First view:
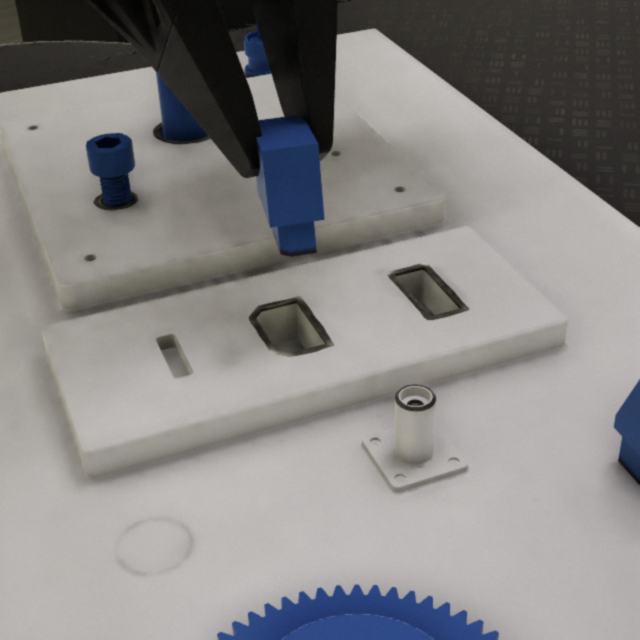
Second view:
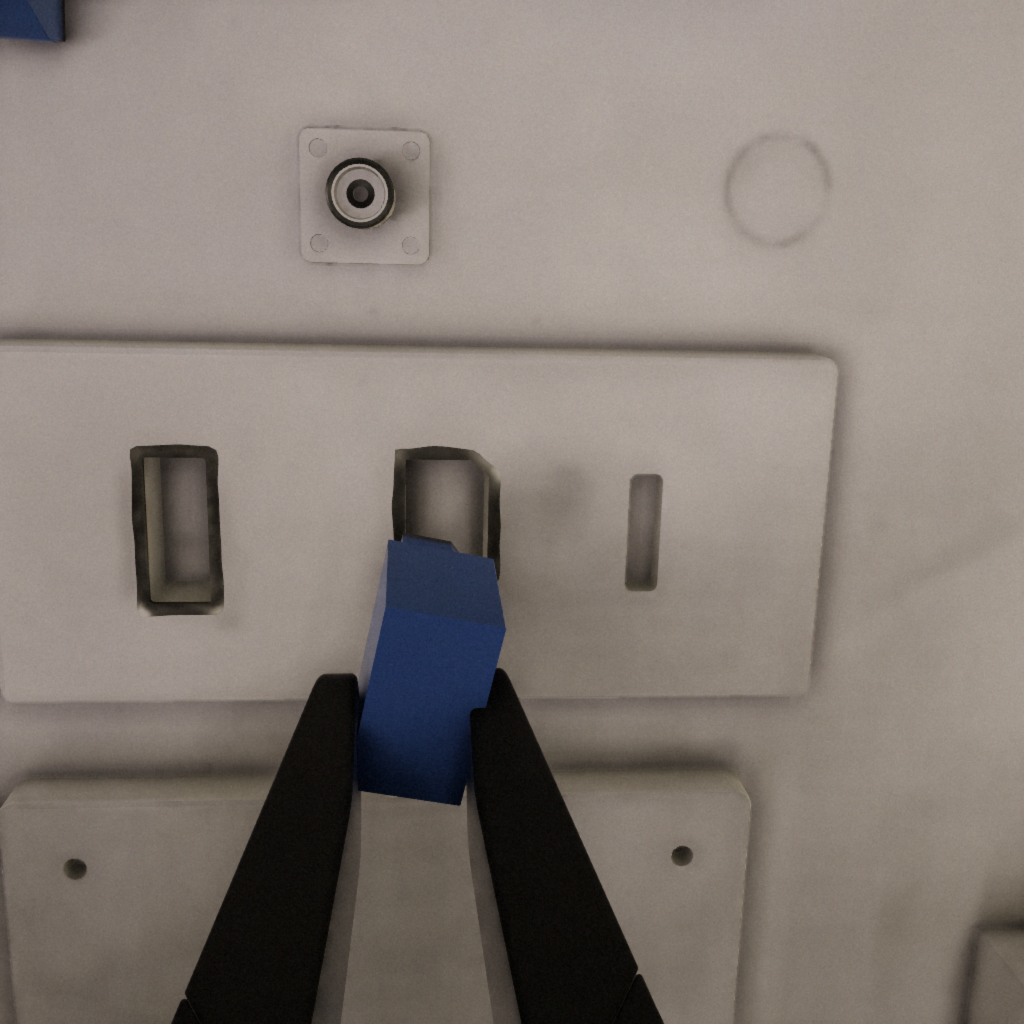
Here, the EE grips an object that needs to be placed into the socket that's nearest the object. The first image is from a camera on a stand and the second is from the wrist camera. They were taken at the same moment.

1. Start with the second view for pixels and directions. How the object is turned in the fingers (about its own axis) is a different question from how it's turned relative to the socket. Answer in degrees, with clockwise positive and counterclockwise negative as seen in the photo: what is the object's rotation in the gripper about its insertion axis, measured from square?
+12°
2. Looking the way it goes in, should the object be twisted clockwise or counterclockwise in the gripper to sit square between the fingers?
It should be twisted counterclockwise in the gripper.
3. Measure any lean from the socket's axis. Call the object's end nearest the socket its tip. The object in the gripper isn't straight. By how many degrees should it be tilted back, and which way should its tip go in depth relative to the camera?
7°, tip away from the camera
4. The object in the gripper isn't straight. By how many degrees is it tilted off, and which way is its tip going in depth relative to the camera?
7°, tip toward the camera
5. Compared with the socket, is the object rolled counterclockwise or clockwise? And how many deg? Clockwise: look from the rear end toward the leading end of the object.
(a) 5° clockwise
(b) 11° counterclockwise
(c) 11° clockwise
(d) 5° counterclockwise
c
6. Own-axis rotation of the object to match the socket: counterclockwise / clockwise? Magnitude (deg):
counterclockwise, 11°
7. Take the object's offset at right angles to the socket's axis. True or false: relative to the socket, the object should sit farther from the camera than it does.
False
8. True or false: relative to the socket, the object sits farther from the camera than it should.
True
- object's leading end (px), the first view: (293, 240)
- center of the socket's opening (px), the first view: (288, 327)
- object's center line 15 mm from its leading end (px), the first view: (287, 179)
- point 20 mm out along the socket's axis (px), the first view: (284, 254)
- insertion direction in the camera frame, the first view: [0.03, 0.82, 0.57]
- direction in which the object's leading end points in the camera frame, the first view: [0.08, 0.88, 0.48]
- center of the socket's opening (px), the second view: (446, 529)
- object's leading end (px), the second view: (421, 600)
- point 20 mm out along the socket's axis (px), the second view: (451, 570)
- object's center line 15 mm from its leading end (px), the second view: (423, 658)
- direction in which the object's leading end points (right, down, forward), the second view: [-0.09, -0.35, 0.93]
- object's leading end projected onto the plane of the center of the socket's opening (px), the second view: (420, 553)
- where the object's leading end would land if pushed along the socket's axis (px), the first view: (297, 315)
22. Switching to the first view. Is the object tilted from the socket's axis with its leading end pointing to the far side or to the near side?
near side
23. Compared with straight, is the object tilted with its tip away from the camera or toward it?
It's tilted with its tip toward the camera.
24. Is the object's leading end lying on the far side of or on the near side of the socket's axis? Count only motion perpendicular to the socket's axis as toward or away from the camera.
far side
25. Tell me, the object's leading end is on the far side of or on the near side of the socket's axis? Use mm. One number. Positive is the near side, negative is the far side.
-4.5
